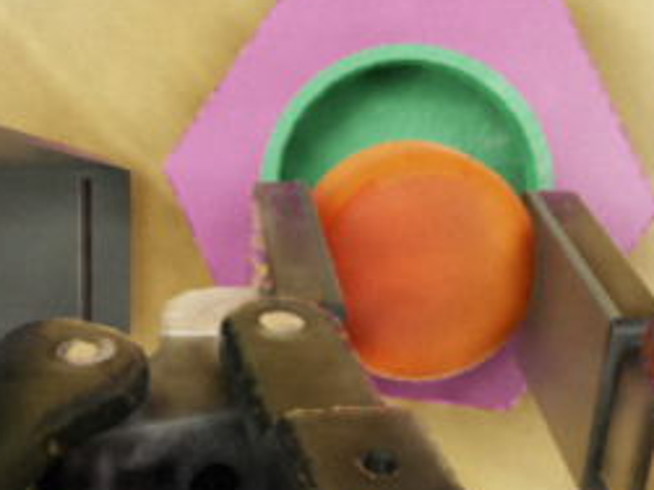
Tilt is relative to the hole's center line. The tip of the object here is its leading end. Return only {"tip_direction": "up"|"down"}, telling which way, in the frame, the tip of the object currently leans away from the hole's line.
{"tip_direction": "up"}

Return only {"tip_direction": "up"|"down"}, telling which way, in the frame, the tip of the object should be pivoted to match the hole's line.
{"tip_direction": "down"}

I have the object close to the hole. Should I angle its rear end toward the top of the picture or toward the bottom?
Top

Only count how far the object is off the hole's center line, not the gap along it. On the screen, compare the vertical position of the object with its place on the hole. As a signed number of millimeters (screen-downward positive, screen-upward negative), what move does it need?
-8.2 mm

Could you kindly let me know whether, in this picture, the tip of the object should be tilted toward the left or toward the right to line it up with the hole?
The tip should be tilted toward the right.
